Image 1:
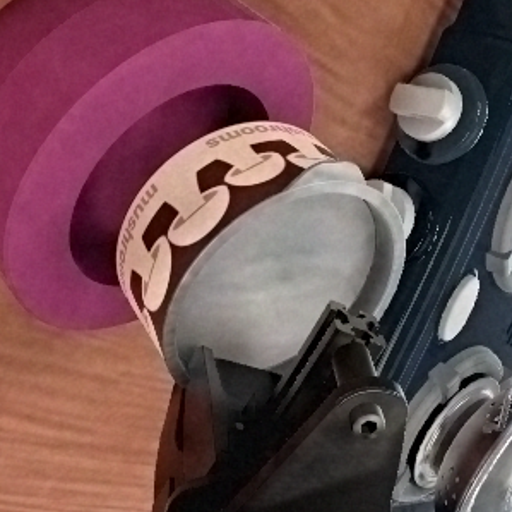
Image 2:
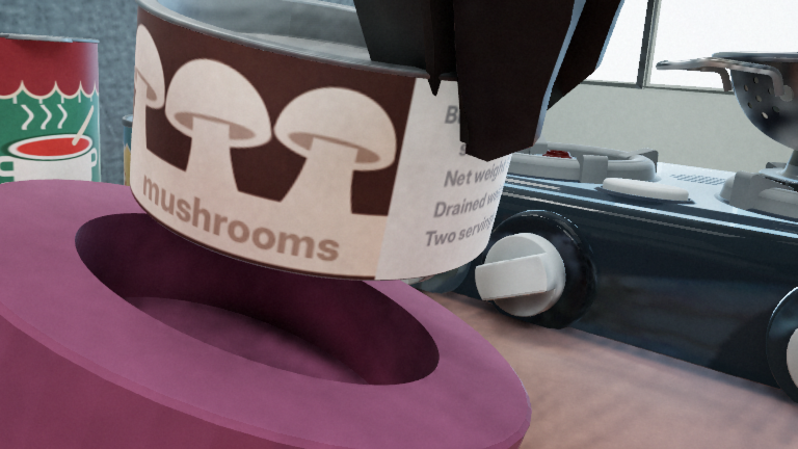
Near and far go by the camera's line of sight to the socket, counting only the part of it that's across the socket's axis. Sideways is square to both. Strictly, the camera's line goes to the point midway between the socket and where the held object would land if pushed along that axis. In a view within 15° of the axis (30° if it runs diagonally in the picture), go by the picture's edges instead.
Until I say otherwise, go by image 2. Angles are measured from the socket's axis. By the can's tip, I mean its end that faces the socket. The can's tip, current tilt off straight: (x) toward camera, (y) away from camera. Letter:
y
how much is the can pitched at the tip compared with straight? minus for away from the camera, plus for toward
-12°
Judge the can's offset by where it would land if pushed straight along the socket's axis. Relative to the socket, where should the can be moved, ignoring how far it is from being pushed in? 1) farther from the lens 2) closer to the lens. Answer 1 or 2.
2
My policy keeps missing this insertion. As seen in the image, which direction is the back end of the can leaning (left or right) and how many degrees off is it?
Left, 12 degrees
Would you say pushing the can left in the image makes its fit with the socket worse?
No
